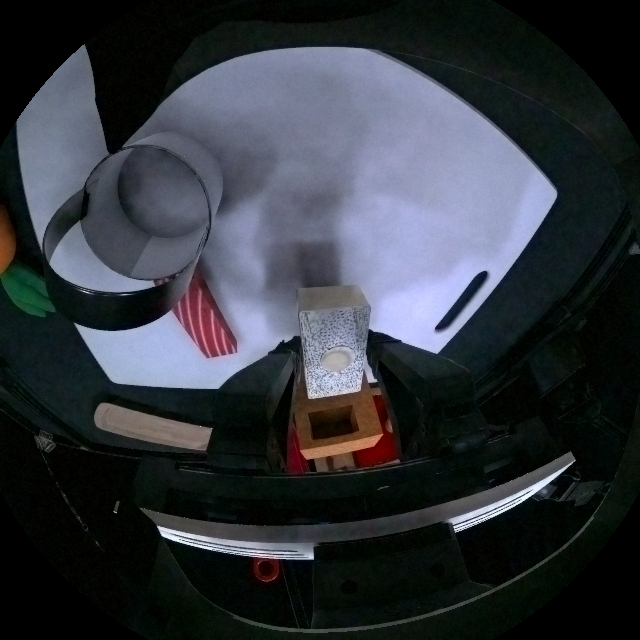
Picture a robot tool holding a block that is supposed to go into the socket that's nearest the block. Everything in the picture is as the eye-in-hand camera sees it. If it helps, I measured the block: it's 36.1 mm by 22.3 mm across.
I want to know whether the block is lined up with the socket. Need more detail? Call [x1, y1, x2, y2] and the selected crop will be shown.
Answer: [190, 240, 430, 480]
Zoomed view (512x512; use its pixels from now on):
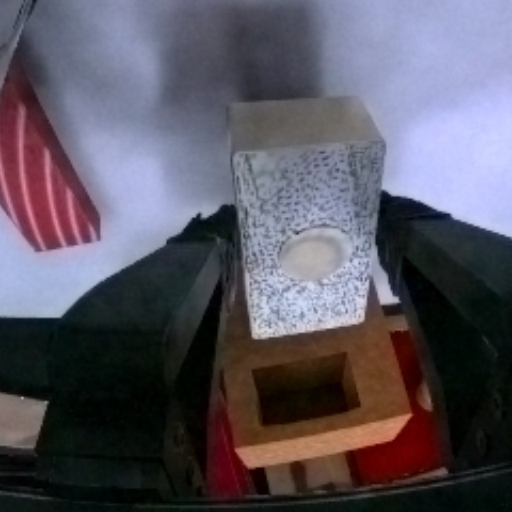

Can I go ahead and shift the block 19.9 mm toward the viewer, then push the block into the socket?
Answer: No. Swing the block's back end 12° toward the viewer, pivoting on its leading end. Then make that move, and push it straight in.

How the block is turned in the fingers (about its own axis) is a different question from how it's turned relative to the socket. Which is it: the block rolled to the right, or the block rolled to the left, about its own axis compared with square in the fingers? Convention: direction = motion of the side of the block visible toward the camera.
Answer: Right

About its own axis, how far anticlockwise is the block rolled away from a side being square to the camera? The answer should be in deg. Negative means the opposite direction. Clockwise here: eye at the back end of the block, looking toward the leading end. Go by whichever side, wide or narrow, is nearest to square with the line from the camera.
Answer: 10
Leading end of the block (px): (302, 306)
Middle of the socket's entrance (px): (305, 389)
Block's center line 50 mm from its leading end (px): (302, 190)
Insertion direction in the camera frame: [0.05, 0.64, 0.77]
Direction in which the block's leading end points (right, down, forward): [0.03, 0.79, 0.62]

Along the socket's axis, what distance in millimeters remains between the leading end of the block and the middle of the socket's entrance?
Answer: Hard to tell from this far: probably 14 to 34 mm. A closer look would settle it.
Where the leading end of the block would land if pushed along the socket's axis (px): (303, 340)
